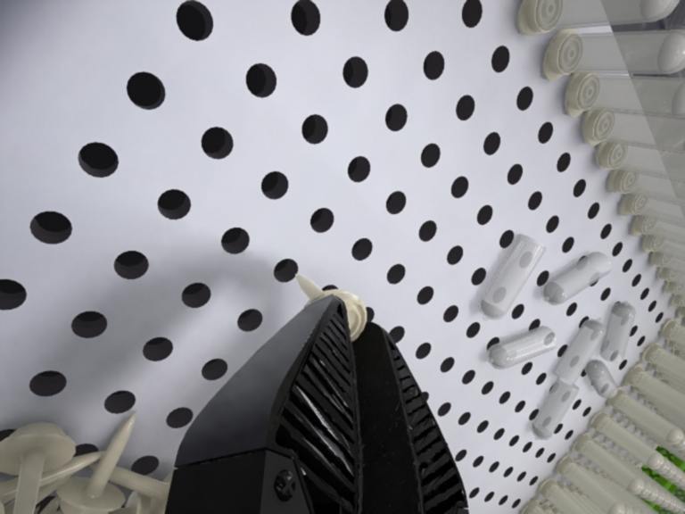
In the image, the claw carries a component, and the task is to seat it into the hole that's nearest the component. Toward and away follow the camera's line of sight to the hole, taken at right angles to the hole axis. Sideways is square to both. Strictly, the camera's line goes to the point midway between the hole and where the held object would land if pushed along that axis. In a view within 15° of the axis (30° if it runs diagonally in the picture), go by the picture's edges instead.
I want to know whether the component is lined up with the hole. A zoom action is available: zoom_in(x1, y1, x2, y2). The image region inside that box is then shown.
zoom_in(230, 210, 330, 310)
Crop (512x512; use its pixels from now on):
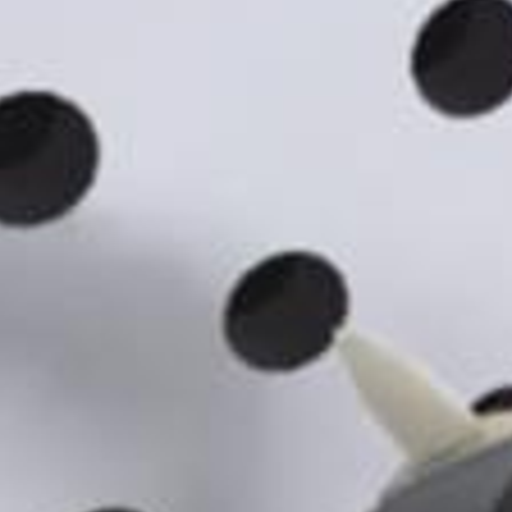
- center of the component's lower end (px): (332, 327)
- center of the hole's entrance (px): (286, 312)
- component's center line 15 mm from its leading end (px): (417, 416)
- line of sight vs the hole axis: 32°
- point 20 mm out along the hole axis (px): (388, 427)
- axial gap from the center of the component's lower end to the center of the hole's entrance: 9.2 mm
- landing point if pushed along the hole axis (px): (287, 278)
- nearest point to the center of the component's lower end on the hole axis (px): (330, 362)
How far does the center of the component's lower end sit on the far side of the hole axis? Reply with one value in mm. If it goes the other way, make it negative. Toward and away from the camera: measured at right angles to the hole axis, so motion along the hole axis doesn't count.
-2.2
